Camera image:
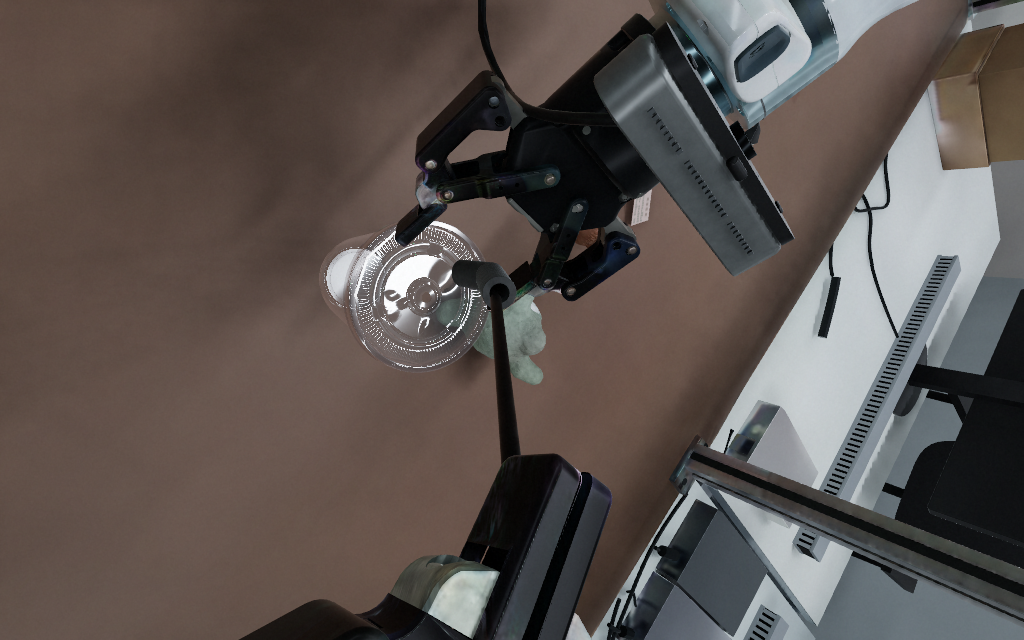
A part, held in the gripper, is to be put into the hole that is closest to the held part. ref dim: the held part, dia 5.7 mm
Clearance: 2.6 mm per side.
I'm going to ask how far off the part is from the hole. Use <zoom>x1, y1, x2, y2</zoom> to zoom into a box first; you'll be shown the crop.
<zoom>440, 240, 540, 340</zoom>
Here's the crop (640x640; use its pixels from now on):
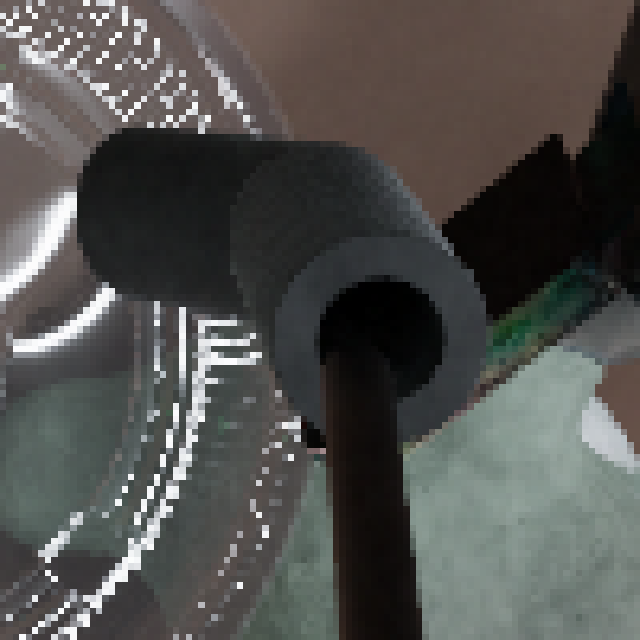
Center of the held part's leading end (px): (356, 376)
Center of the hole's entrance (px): (381, 340)
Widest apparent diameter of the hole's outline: 130 px
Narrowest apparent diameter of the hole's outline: 124 px
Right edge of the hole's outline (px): (445, 338)
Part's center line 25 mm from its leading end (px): (367, 485)
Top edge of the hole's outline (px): (380, 276)
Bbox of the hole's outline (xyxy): [316, 277, 445, 403]
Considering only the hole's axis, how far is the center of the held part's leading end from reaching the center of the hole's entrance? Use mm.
Can't tell exactly when looking along the axis: about 0 to 20 mm. A look from the side would settle it.
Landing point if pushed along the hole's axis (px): (343, 350)
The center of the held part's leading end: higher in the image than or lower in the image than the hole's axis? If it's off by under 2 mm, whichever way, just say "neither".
neither
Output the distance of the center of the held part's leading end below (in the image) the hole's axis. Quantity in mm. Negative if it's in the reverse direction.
0.7
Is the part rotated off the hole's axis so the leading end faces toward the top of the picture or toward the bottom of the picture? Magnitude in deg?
Up, 5°
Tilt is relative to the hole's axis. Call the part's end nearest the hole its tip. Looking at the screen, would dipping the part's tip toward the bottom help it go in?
Yes
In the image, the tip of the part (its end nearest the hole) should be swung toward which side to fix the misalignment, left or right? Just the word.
left
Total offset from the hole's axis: 3.3 mm
